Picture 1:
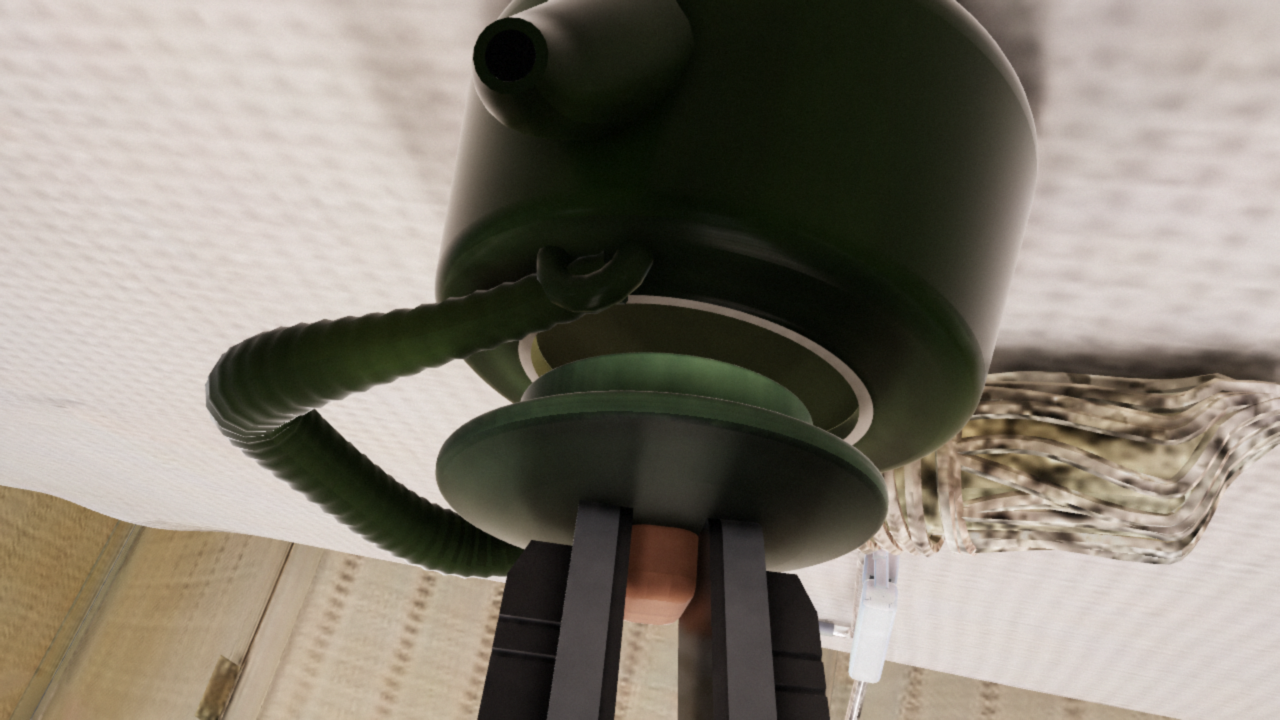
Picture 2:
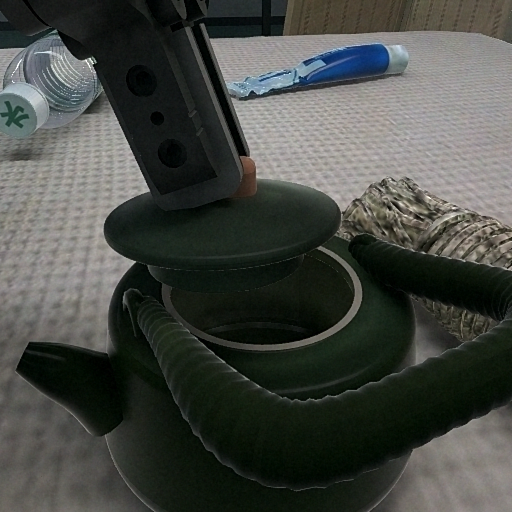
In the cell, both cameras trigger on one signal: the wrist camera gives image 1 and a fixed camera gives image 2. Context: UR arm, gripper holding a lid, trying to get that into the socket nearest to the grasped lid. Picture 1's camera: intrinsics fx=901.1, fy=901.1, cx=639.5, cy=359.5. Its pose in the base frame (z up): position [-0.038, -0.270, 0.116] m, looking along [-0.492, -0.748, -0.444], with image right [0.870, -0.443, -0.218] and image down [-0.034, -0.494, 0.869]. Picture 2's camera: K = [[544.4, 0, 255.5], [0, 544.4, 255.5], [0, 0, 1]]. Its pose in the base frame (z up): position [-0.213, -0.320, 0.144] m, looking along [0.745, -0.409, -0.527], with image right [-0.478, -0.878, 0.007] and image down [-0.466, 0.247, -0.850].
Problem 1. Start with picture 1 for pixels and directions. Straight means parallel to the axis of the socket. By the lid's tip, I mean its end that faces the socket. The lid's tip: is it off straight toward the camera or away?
Away, by 3°.
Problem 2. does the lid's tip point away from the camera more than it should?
yes
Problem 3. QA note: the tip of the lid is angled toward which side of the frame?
Left
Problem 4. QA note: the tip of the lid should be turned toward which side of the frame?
Right
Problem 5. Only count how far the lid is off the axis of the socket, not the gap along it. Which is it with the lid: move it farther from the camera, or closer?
Move it farther from the camera, 9.8 mm.
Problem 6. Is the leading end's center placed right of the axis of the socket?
No
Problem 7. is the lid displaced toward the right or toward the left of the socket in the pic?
toward the left
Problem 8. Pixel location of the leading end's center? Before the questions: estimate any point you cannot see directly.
(665, 424)
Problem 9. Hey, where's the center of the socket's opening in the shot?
(690, 394)
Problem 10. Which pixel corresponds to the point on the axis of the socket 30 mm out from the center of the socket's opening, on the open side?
(650, 578)
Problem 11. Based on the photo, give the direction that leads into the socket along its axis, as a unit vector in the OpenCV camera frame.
[0.22, -0.87, 0.44]
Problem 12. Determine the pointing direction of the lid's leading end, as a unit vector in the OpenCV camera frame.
[0.08, -0.87, 0.49]
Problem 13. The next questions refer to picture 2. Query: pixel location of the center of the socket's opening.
(261, 283)
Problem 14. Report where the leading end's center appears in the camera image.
(226, 257)
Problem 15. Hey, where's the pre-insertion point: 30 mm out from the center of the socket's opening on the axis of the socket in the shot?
(263, 186)
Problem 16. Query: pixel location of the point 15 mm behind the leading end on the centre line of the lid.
(222, 204)
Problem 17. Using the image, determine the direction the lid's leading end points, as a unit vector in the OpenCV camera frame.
[0.04, 0.91, 0.41]
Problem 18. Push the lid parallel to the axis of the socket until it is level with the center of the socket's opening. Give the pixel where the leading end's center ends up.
(226, 288)
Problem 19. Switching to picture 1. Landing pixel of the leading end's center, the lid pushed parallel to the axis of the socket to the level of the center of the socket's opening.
(679, 363)
